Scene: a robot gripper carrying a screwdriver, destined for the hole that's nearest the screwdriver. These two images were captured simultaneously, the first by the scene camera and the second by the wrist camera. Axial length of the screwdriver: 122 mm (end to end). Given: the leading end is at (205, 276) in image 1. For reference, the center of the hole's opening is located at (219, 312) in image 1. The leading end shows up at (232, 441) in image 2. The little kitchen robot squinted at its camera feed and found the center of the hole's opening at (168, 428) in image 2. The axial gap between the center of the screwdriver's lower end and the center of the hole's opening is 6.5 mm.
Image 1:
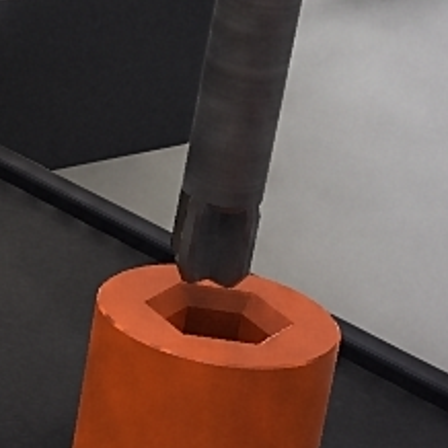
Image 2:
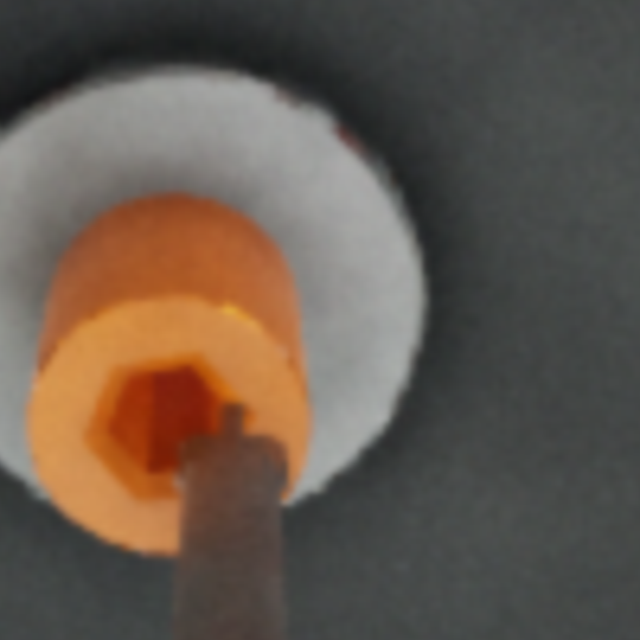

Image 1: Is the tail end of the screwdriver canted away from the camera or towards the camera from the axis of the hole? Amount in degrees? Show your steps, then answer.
Leading end at (205, 276)
30 mm back along its center line: (255, 20)
If it were straight, that would be at (250, 20)
The difference has a component of 1.2 px away from the camera
At about 2.65 px/mm, that's 1.2 / 2.65 = 0.5 mm
Its tail end leans asin(0.5 / 30) = 1° that way, so its leading end points towards the camera
Final answer: Away, 1°
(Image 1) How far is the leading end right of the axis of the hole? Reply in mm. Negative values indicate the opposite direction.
-2.1
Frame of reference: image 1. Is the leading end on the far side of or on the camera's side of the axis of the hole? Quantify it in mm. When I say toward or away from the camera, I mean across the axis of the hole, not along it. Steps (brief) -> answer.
Image 1: leading end at (205, 276), hole at (219, 312)
Image 2: leading end at (232, 441), hole at (168, 428)
Let g be the gap along the axis, d the offset away from image 1's camera, and s the offset to the right in image 1
s ≈ -2.1 mm
In image 1 it looks 3.7 mm out along the axis: 0.92 g + 0.39 d = 3.7
In image 2 it looks 6.1 mm across the axis (right is positive): -0.81 d - 0.59 s = 6.1
Solving: g = 6.6 mm, d = -6.0 mm
Final answer: Camera's side, 6.0 mm
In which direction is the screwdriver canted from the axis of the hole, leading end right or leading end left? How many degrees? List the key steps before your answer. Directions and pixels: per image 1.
Leading end at (205, 276)
30 mm back along its center line: (255, 20)
If it were straight, that would be at (250, 20)
The difference has a component of 4.3 px right
At about 9.36 px/mm, that's 4.3 / 9.36 = 0.5 mm
Its tail end leans asin(0.5 / 30) = 1° that way, so its leading end points left
Final answer: Left, 1°
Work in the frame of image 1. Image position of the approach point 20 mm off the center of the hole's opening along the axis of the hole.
(248, 149)
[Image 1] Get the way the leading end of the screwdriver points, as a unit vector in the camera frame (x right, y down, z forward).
[-0.15, 0.93, 0.33]
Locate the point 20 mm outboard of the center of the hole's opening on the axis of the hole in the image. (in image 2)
(165, 519)
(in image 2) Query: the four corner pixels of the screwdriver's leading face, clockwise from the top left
(176, 441), (232, 390), (288, 442), (232, 492)
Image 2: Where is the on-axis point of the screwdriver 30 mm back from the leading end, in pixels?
(229, 590)
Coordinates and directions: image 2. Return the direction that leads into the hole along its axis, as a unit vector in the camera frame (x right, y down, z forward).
[0.06, -0.39, 0.92]
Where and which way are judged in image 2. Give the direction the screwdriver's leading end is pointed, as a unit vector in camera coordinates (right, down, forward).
[0.08, -0.39, 0.92]
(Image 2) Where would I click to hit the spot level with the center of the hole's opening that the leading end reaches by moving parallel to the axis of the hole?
(231, 414)
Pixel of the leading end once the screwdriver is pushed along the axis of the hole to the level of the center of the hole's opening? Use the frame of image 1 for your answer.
(196, 329)
